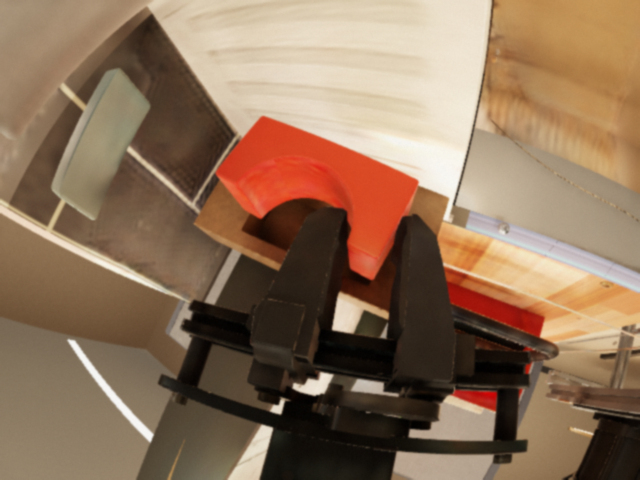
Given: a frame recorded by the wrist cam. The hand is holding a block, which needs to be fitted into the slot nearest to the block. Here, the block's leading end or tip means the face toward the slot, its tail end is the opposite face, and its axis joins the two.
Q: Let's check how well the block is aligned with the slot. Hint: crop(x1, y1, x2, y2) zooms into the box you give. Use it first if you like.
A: crop(160, 70, 480, 390)
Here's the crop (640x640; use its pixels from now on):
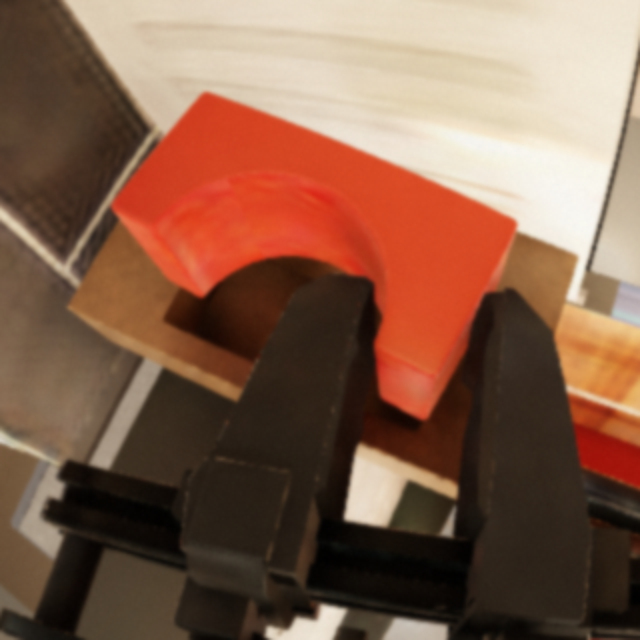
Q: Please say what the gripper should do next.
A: Twist the block 6° counterclockwise, as seen from its tail end. Move the block 4.4 mm left. Then slide it straight in.
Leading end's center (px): (323, 286)
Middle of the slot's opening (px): (310, 314)
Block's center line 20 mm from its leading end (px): (309, 238)
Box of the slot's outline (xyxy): [161, 215, 469, 433]
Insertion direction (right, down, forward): [0.12, 0.32, 0.94]
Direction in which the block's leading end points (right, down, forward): [0.12, 0.33, 0.94]
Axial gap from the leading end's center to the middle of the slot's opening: 10.8 mm
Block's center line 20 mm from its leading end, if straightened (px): (310, 239)
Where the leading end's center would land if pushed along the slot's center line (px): (329, 307)
